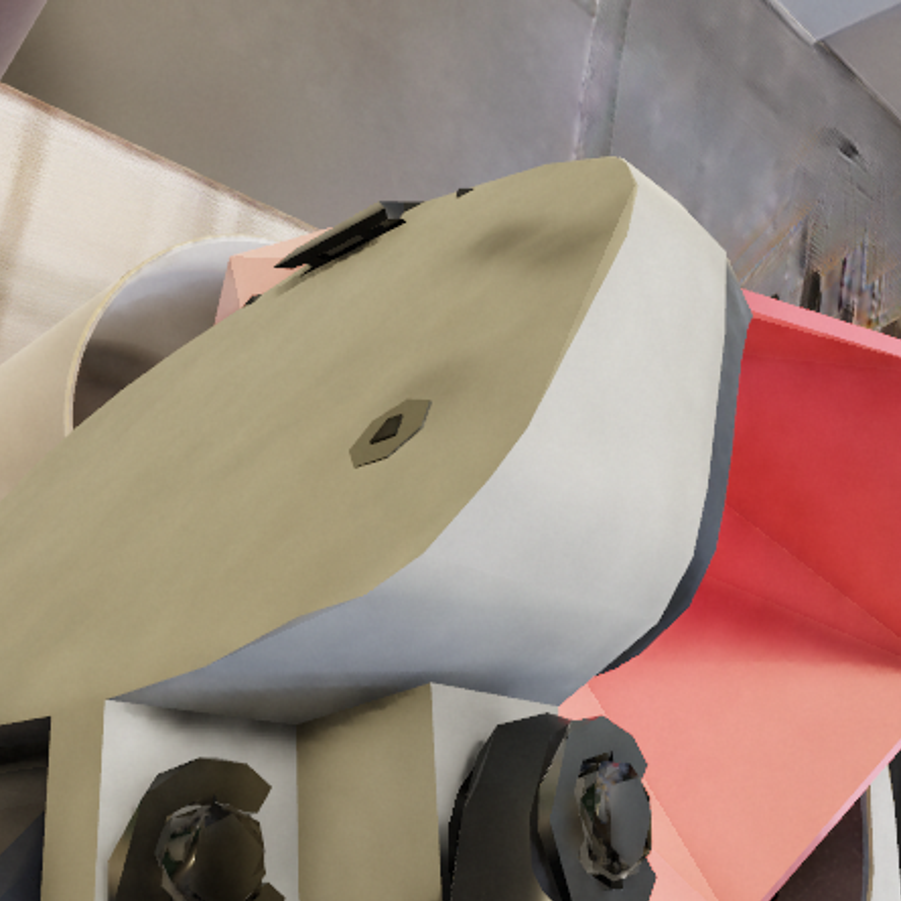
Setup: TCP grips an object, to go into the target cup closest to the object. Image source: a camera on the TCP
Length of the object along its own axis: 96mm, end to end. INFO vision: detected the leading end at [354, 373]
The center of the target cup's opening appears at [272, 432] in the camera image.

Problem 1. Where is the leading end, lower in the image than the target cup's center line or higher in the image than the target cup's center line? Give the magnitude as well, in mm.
higher, 6 mm
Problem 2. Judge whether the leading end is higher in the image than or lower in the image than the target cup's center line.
higher
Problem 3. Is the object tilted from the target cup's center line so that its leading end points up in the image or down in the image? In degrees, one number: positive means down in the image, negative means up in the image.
-21
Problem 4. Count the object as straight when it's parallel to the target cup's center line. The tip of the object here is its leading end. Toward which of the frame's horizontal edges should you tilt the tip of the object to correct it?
Toward the bottom edge
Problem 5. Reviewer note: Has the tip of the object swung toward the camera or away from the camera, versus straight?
The tip has swung 20° away from the camera.
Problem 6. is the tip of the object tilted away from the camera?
yes
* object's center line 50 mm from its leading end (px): [483, 481]
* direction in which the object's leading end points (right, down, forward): [-0.46, -0.36, 0.81]
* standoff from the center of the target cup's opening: 26 mm
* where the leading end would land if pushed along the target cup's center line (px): [277, 394]
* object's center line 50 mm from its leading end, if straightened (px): [568, 314]
